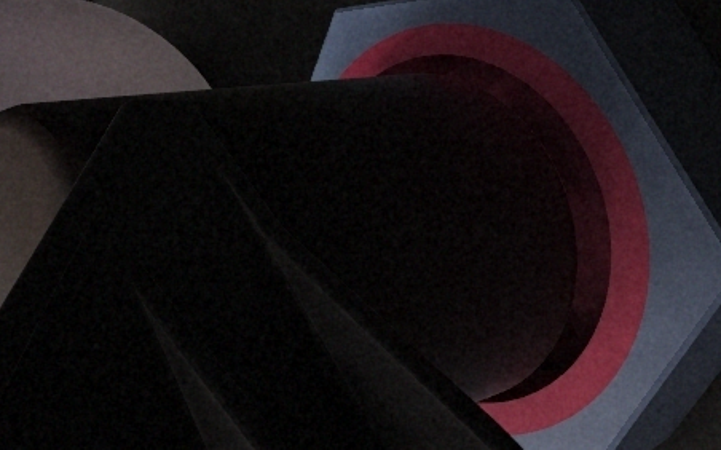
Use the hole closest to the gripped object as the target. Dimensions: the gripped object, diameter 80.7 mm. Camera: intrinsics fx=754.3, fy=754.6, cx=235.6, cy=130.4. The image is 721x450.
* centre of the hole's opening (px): [438, 227]
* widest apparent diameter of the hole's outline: 356 px
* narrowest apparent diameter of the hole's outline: 282 px
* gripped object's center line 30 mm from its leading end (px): [340, 251]
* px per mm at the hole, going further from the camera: 3.2
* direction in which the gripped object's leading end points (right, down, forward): [0.78, -0.05, 0.62]
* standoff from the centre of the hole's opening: 1.7 mm
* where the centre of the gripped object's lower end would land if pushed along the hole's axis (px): [427, 232]
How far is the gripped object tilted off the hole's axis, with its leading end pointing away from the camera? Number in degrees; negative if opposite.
1
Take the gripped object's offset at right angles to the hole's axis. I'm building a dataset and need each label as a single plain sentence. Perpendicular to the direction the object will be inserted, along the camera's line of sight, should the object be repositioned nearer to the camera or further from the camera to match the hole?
It should be repositioned nearer to the camera.
